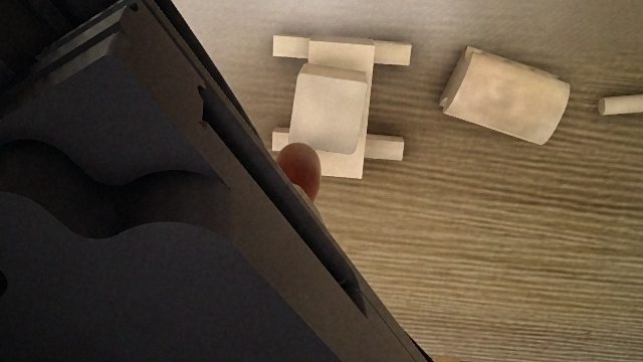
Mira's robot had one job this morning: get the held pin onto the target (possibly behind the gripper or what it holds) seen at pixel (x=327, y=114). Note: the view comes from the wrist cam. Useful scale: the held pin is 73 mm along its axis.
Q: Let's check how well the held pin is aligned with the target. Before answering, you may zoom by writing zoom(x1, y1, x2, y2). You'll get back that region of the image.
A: zoom(200, 0, 460, 260)
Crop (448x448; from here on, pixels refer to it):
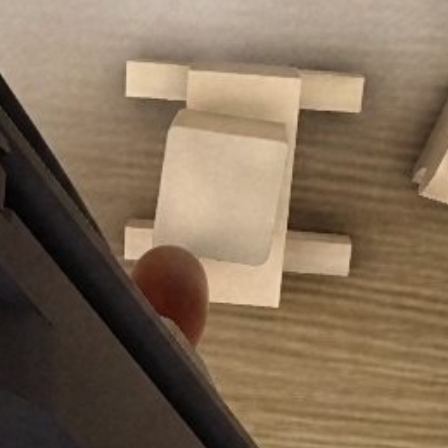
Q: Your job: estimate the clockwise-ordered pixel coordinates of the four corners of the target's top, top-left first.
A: (169,122), (290,142), (266,269), (150,249)
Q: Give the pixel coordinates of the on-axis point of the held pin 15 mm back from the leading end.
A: (165,301)
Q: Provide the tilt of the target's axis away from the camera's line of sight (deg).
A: 13.4
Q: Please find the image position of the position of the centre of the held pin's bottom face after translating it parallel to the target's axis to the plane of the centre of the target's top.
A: (172,266)
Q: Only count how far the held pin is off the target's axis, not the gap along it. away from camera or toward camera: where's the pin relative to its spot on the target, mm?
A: away from camera, 19 mm
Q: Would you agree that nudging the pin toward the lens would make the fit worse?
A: No
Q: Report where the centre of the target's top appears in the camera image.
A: (218,197)
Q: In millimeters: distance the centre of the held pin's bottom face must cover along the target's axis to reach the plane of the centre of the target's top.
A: Unclear when looking along the axis: roughly 0 to 24 mm. A side view would help.
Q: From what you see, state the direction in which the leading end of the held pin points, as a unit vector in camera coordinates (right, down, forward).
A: [0.02, -0.38, 0.92]
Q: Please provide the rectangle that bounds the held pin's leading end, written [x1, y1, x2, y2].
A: [133, 243, 205, 311]
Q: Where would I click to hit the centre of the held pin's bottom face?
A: (169,277)
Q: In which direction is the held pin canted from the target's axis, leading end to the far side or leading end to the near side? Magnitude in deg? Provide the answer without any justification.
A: 2.2 deg to the near side
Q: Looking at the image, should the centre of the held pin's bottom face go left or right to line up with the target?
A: right
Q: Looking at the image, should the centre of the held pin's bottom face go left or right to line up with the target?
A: right
